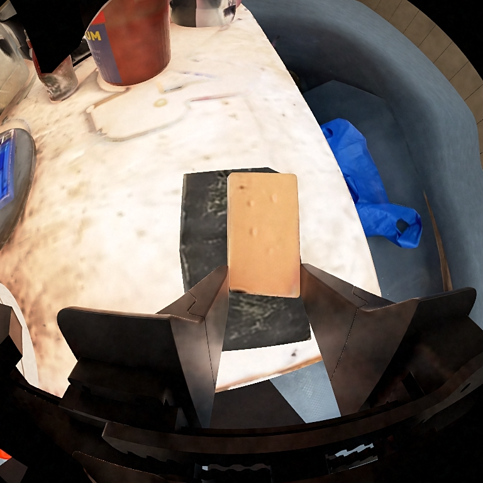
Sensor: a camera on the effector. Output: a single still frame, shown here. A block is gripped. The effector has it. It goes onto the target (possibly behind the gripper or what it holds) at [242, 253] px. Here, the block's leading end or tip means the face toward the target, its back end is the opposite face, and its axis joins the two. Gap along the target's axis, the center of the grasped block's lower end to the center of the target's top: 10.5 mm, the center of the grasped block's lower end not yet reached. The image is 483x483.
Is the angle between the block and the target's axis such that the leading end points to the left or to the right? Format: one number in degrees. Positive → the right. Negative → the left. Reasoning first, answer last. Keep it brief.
Leading end at [259, 231]
10 mm back along its center line: [262, 229]
If it were straight, that would be at [264, 226]
The difference has a component of 1.5 px to the left
At about 2.0 px/mm, that's 1.5 / 2.0 = 0.8 mm
Its back end leans asin(0.8 / 10) = 5° that way, so its leading end points to the right
Answer: 5
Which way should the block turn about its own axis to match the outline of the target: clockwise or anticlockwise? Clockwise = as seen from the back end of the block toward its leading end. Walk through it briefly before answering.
Across its leading end, its midline runs from [258, 175] to [260, 290]
Matched to the target, that would run from [253, 176] to [266, 290]
So it's rolled about 5° clockwise
Answer: anticlockwise
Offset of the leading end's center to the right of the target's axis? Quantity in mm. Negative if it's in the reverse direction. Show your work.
Leading end at [259, 231], target at [242, 253]
Gap along the axis ≈ 10.5 mm
Pushed straight on, it lands at [255, 236]
Its miss has a component of 13.7 px to the right
Scale that way ≈ 1.75 px/mm
Offset = 13.7 / 1.75 = 7.8 mm
Answer: 7.8
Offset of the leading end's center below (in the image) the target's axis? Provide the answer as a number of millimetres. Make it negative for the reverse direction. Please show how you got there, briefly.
Leading end at [259, 231], target at [242, 253]
Gap along the axis ≈ 10.5 mm
Pushed straight on, it lands at [255, 236]
Its miss has a component of 17.1 px toward the top of the picture
Scale that way ≈ 1.74 px/mm
Offset = 17.1 / 1.74 = 9.8 mm
Answer: -9.8
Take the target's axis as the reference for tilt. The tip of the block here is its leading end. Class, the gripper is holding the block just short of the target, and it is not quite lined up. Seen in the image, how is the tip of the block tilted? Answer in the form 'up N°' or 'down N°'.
up 9°
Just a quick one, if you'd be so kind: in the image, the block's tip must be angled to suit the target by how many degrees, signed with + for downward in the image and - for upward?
+9°
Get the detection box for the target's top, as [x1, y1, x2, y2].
[176, 166, 312, 358]
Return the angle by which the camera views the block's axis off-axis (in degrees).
11 degrees
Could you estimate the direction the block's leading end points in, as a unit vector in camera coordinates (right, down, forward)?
[-0.07, 0.08, 0.99]
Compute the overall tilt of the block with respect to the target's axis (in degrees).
10 degrees
